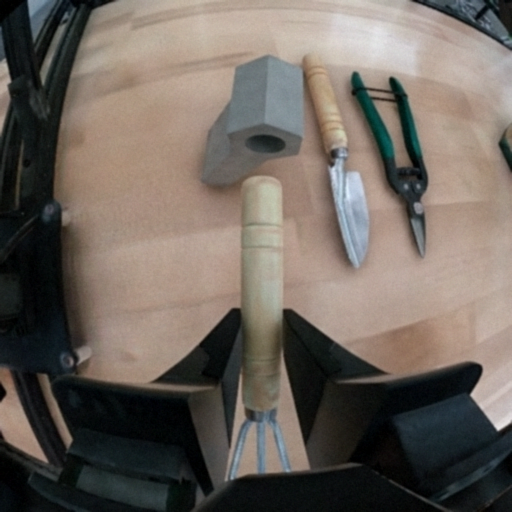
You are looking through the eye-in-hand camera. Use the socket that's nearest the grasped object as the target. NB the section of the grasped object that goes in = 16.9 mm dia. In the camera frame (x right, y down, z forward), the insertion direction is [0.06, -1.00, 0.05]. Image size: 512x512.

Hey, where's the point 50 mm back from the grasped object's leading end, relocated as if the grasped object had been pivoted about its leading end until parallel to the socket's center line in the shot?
(253, 300)
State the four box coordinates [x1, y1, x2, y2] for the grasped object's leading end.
[243, 173, 279, 185]
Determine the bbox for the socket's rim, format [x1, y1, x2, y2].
[244, 134, 285, 153]
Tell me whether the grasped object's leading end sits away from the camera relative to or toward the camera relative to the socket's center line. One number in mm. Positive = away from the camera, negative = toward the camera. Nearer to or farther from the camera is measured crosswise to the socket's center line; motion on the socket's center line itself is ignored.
-0.1
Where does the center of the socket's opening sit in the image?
(265, 144)
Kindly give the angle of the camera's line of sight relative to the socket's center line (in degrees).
63°
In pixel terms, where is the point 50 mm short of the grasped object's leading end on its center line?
(261, 300)
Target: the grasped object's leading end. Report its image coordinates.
(261, 179)
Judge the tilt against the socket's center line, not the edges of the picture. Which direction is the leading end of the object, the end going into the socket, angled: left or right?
left
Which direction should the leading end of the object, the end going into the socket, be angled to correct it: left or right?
right
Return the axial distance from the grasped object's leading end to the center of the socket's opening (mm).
17.1 mm
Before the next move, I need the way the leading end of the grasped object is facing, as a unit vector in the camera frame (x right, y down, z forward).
[0.00, -1.00, 0.05]
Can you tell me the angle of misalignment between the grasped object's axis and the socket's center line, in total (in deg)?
4°
